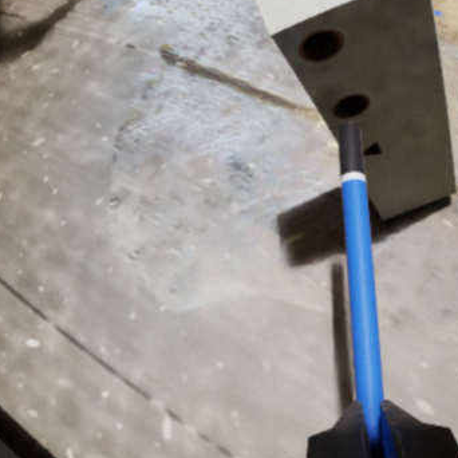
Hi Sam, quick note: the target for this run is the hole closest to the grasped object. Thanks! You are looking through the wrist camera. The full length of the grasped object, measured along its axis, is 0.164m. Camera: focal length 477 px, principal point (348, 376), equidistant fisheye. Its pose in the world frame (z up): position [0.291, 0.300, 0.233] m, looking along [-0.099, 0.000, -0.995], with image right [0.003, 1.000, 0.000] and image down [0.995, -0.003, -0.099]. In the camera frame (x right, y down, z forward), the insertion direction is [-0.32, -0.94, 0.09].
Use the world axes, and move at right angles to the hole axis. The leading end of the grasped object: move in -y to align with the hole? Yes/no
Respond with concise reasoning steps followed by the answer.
Move right ≈ 3.3 mm, along [-0.31, 0.92, 0.24]
Move away from the camera ≈ -1.6 mm, along [-0.07, 0.22, -0.97]
y: 3.3 × 0.92 + -1.6 × 0.22 = 2.7 mm
=> No

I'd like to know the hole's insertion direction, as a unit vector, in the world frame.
[-0.95, -0.31, 0.00]

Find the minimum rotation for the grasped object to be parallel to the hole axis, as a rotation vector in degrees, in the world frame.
[0, 0, 15]

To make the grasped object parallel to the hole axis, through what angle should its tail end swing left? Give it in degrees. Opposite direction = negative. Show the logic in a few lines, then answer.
Leading end at (348, 125)
50 mm back along its center line: (360, 269)
If it were straight, that would be at (403, 261)
The difference has a component of 42.9 px left
At about 3.48 px/mm, that's 42.9 / 3.48 = 12.3 mm
Its tail end leans asin(12.3 / 50) = 14° that way, so its leading end points right
=> -14
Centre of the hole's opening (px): (351, 106)
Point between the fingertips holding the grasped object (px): (369, 407)
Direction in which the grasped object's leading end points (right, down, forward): [-0.07, -0.99, 0.09]
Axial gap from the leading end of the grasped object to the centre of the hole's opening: 5.6 mm
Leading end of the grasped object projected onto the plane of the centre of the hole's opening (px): (343, 112)
